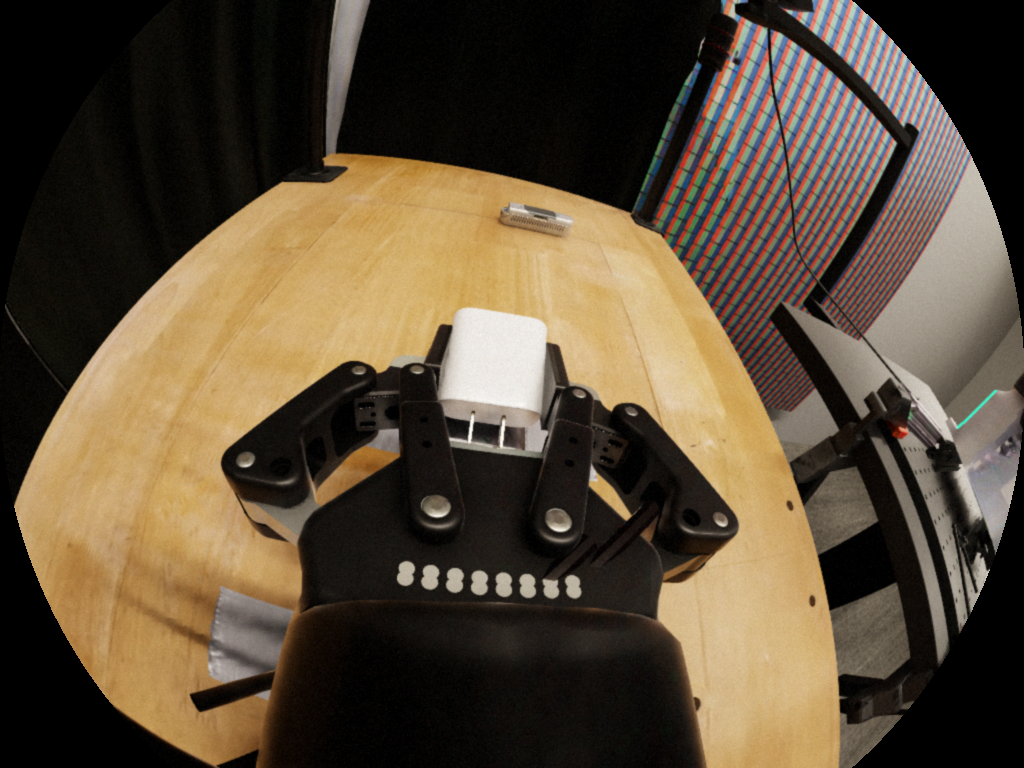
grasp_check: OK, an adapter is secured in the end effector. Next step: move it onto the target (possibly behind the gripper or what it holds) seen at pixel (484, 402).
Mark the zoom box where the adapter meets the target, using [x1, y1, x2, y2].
[360, 290, 570, 500]
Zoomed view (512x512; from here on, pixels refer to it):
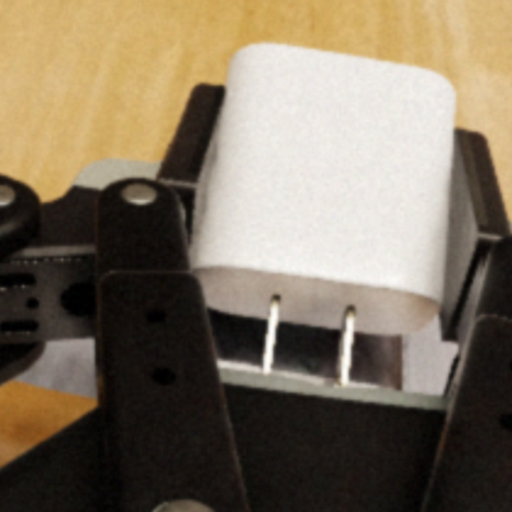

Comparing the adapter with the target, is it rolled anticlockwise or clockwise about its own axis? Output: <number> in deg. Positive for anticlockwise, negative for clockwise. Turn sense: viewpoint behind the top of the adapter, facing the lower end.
-1

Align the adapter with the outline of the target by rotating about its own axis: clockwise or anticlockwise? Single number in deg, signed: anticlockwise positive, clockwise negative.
1

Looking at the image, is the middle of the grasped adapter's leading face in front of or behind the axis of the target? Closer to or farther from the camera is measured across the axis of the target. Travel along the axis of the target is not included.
behind

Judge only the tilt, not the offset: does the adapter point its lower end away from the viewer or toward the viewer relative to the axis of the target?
away

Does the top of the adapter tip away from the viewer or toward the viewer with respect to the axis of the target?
toward

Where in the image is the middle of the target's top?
(304, 273)

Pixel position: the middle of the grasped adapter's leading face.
(318, 222)

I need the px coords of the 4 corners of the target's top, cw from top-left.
(222, 172), (398, 203), (399, 388), (190, 357)

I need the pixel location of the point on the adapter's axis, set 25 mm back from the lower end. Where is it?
(334, 166)

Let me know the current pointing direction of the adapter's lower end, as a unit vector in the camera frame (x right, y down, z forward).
[-0.16, 0.36, 0.92]

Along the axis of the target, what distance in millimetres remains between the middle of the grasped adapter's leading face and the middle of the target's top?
11.4 mm

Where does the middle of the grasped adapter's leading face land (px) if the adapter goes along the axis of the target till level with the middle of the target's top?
(307, 258)
